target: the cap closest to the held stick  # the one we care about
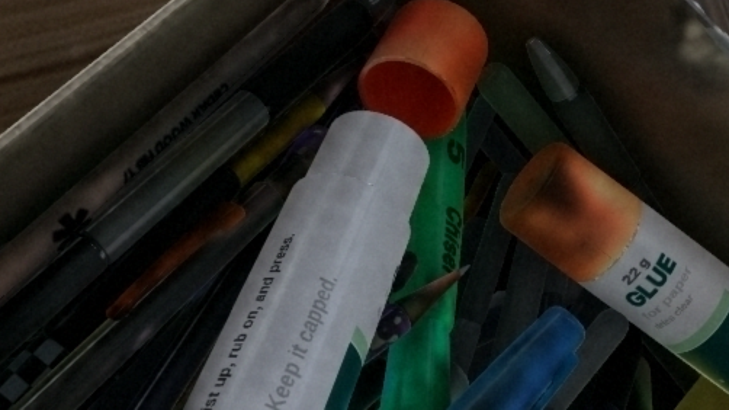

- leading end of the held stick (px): (378, 149)
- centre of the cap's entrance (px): (408, 99)
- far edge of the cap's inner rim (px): (392, 128)
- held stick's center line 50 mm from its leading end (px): (294, 343)
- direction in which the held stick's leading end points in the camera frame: [0.29, -0.68, 0.67]
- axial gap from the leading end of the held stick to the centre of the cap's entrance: 22.1 mm
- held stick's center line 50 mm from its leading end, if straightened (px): (280, 335)
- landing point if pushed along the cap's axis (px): (412, 84)
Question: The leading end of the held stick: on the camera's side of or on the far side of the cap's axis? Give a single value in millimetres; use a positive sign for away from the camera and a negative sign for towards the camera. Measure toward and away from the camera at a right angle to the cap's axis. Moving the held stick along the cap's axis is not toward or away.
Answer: -5.4
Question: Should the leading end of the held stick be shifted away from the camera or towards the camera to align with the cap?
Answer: away
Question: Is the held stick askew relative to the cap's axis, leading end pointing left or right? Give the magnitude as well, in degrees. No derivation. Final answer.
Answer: left, 3.6°
